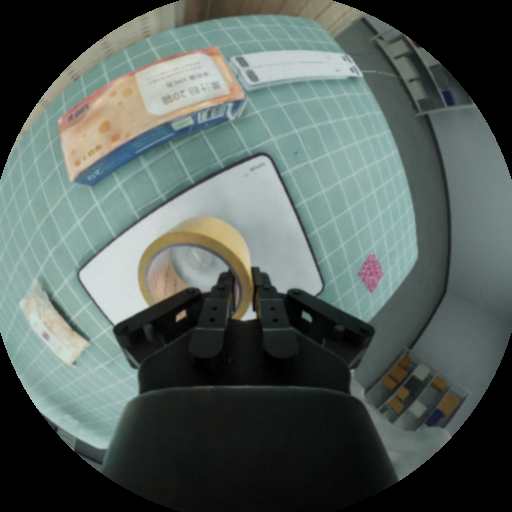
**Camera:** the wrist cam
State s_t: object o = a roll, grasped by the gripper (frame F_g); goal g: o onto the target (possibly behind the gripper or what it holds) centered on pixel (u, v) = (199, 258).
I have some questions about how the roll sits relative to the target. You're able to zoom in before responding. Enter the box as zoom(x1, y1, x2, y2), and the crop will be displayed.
zoom(130, 200, 270, 340)
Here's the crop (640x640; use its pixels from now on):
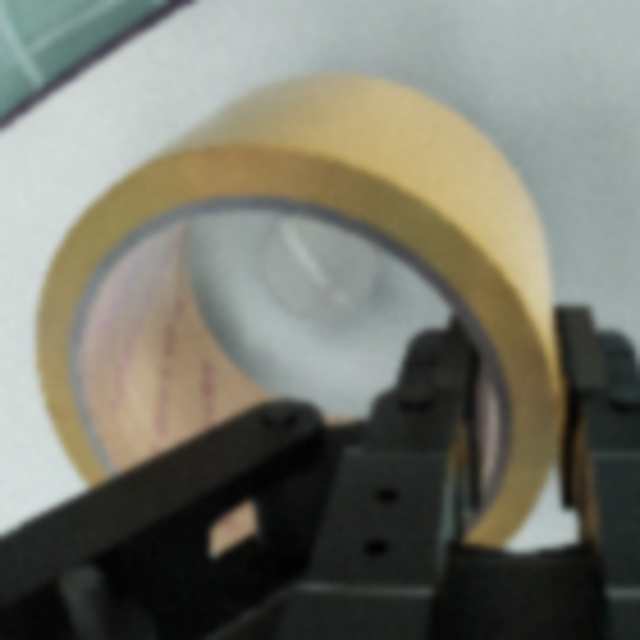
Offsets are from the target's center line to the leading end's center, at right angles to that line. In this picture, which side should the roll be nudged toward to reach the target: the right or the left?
It should be nudged toward the left.
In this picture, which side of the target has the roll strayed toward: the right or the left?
It has strayed toward the right.
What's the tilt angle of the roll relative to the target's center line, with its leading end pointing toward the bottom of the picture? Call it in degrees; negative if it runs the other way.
-9
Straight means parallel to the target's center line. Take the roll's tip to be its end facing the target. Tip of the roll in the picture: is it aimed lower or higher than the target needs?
higher
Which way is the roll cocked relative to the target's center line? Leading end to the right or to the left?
right
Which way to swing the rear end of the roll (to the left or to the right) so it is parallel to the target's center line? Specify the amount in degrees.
14° right
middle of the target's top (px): (318, 268)
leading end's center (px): (340, 280)
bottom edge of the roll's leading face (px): (363, 450)
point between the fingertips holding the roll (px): (521, 368)
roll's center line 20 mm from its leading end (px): (321, 321)
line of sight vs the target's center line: 15°
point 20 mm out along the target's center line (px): (320, 291)
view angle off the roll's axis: 28°
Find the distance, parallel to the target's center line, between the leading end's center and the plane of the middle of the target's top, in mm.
Hard to tell when looking along the axis: probably 4 to 26 mm. A side view would help.
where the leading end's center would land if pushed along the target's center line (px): (338, 264)
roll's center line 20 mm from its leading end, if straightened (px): (344, 306)
